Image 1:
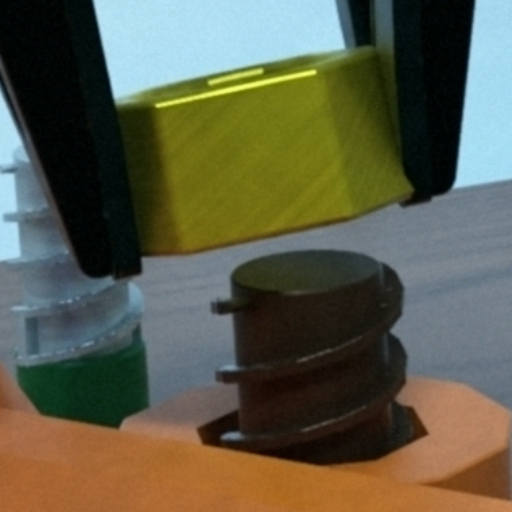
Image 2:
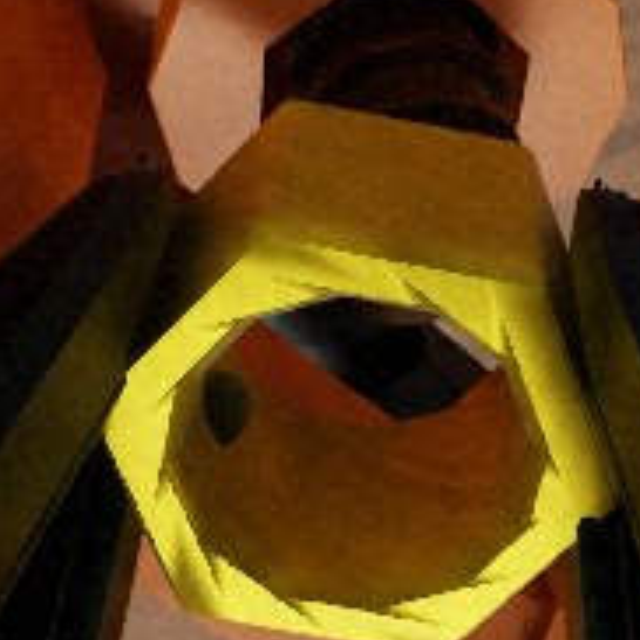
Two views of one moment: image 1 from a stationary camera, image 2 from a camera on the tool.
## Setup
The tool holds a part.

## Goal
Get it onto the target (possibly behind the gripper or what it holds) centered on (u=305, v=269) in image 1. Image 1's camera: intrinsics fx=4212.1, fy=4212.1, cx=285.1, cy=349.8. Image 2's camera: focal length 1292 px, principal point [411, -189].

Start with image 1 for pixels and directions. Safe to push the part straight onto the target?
Not yet. Swing the part's rear end 9 deg to the right and 10 deg nearer to the camera, pivoting on its leading end. Move the part 4 mm to the right. Then slide it straight on.
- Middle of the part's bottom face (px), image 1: [266, 226]
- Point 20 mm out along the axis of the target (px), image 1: [295, 82]
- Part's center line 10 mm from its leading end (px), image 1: [246, 132]
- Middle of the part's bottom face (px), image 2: [369, 294]
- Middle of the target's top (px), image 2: [412, 255]
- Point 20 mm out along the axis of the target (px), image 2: [439, 494]
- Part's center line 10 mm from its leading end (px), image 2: [360, 389]
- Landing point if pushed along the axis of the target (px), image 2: [365, 245]
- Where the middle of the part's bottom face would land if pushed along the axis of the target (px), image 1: [269, 270]
